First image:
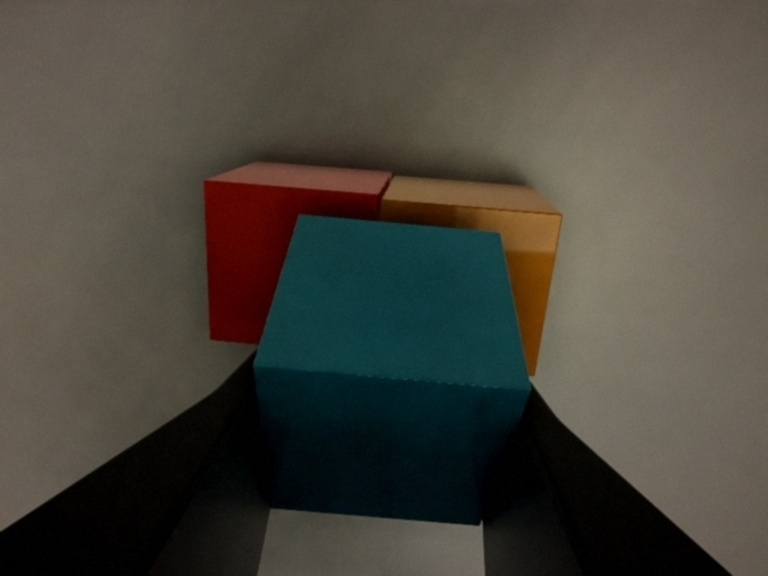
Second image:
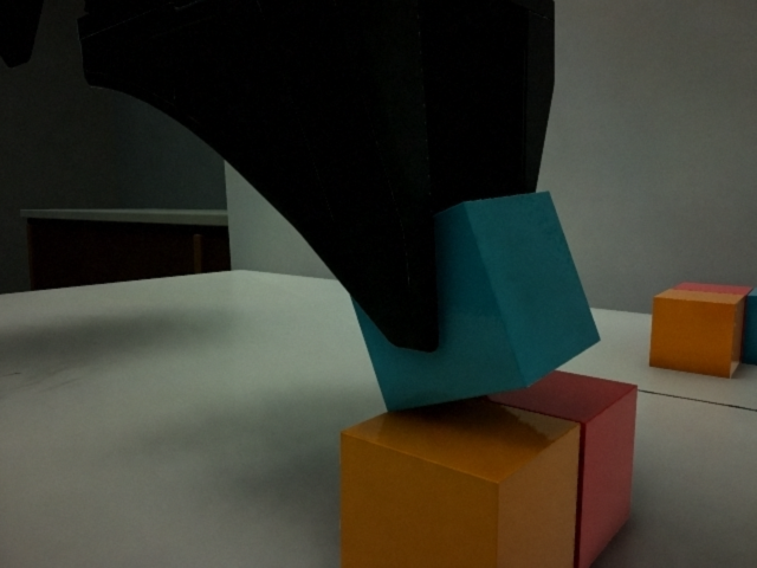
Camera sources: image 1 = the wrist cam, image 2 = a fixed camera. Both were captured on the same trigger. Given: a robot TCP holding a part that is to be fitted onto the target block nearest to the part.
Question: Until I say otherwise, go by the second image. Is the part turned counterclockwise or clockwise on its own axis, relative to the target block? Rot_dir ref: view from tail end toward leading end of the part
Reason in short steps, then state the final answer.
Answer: Across its leading end, its midline runs from [434, 388] to [568, 361]
Matched to the target block, that would run from [433, 389] to [569, 361]
So it's rolled about 2° clockwise
Final answer: clockwise
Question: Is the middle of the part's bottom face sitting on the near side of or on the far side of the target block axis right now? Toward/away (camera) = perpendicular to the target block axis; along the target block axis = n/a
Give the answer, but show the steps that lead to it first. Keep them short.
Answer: The second image: leading end at [495, 376], target block at [462, 426]
The first image: leading end at [391, 298], target block at [461, 291]
Let g be the gap along the axis, d the offset away from the second image's camera, and s the offset to the right in the second image
s ≈ 7.4 mm
In the second image it looks 12.6 mm out along the axis: 0.94 g + 0.35 d - 0.01 s = 12.6
In the first image it looks -15.2 mm across the axis (right is positive): -0.96 d - 0.29 s = -15.2
Solving: g = 8.4 mm, d = 13.6 mm
Final answer: far side
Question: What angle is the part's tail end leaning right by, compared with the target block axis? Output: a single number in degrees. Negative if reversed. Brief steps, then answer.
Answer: Leading end at [495, 376]
30 mm back along its center line: [456, 261]
If it were straight, that would be at [499, 255]
The difference has a component of 42.3 px left
At about 4.14 px/mm, that's 42.3 / 4.14 = 10.2 mm
Its tail end leans asin(10.2 / 30) = 20° that way, so its leading end points right
Final answer: -20
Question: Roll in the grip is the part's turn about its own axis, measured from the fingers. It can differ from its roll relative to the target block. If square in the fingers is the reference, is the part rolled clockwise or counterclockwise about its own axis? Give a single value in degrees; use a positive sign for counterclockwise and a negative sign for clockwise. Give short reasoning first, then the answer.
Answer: Across its leading end, its midline runs from [434, 388] to [568, 361]
Square in the fingers, that would run from [433, 389] to [569, 361]
So it's rolled about 2° clockwise
Final answer: -2
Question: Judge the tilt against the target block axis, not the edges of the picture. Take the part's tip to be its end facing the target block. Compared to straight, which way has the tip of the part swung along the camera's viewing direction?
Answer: Toward the camera
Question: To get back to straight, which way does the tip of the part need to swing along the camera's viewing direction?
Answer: Away from the camera
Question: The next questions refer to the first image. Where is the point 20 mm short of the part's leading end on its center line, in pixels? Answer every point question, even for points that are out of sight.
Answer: [387, 367]
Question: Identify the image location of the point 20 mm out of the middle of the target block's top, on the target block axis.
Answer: [464, 325]
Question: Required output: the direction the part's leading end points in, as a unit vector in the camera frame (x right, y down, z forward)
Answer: [0.05, -0.64, 0.77]
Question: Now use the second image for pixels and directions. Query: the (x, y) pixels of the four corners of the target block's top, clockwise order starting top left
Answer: [337, 430], [438, 389], [582, 422], [498, 483]
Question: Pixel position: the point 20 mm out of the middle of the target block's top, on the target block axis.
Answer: [464, 341]
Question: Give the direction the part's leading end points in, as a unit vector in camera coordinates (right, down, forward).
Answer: [0.31, 0.95, -0.05]
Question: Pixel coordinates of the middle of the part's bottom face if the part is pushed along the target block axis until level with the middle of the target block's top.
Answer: [494, 409]
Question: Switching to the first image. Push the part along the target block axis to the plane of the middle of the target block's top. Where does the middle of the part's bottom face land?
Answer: [394, 286]
